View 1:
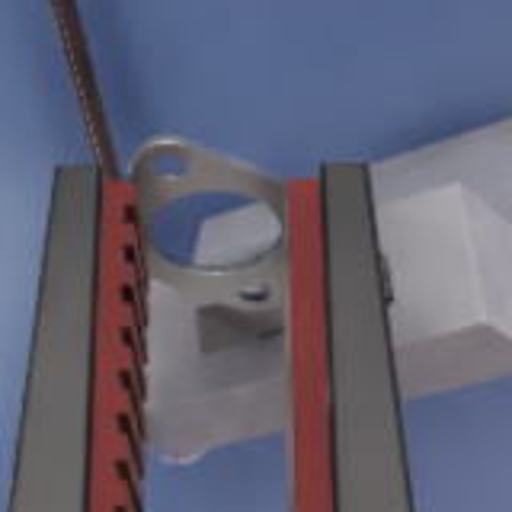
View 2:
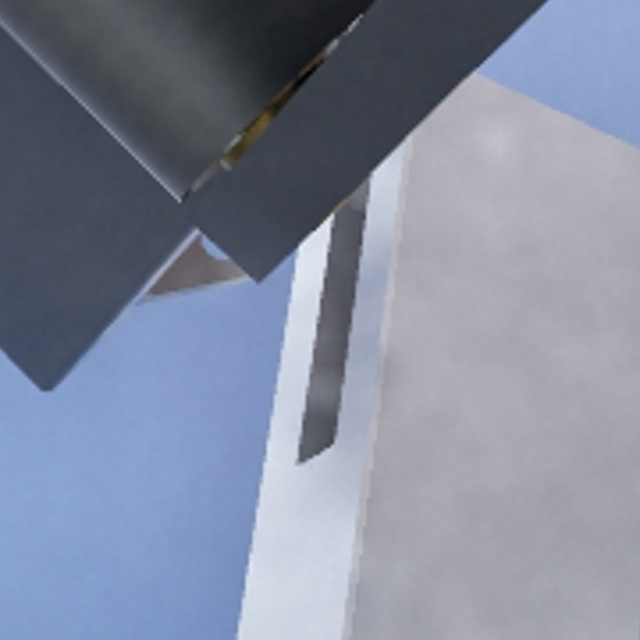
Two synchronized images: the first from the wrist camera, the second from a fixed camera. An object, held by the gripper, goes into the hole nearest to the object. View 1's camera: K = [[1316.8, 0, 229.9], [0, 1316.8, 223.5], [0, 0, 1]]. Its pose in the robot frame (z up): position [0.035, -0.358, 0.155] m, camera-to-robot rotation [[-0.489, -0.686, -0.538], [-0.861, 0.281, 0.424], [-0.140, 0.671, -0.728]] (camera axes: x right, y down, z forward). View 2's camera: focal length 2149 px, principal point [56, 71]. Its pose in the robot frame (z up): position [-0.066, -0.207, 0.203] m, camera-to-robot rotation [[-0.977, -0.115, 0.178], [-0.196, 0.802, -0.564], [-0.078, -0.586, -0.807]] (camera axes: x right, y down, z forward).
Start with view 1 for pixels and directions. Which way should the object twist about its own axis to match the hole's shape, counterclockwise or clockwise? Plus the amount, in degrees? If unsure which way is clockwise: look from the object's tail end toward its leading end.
clockwise, 1 degree

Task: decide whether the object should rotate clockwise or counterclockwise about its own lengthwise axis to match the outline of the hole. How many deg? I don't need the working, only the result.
clockwise, 1 degree

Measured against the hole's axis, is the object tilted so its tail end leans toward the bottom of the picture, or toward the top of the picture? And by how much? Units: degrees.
up, 19 degrees

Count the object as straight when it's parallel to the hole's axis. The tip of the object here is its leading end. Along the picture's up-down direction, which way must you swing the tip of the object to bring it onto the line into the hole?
Upward

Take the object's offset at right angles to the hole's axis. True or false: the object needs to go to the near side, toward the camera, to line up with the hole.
False

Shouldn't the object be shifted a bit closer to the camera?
No
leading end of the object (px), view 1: [266, 306]
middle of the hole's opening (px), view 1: [290, 305]
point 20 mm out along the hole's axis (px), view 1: [204, 265]
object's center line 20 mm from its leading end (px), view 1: [196, 202]
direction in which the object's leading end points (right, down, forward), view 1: [0.38, 0.57, 0.73]
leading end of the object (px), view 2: [264, 259]
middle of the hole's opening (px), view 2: [335, 313]
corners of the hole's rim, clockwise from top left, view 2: [335, 196], [373, 167], [334, 444], [295, 468]
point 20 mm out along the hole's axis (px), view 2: [120, 223]
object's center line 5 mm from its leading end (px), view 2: [206, 237]
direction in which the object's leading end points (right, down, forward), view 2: [0.93, 0.34, -0.09]
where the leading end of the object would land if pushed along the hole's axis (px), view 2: [350, 296]
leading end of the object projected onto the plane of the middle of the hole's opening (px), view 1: [299, 320]
